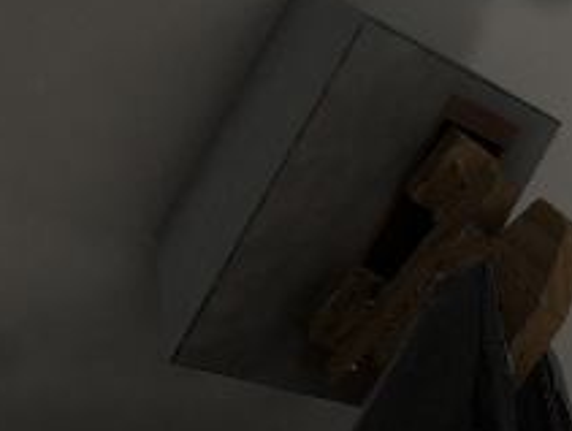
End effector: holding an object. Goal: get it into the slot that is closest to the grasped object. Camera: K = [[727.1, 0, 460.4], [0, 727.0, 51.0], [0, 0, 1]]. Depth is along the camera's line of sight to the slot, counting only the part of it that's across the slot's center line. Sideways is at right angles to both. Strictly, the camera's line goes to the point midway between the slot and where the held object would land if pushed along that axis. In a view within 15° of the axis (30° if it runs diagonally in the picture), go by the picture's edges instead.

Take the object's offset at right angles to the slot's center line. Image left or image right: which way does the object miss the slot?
Image left

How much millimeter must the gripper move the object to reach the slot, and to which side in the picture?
1 mm to the right

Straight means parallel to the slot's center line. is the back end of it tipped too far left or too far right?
left

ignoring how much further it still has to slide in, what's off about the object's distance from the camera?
it's too close

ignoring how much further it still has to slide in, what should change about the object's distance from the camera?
make it farther

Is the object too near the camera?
Yes

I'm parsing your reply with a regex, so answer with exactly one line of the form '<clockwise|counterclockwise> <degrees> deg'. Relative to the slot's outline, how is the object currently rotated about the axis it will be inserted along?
clockwise 9 deg
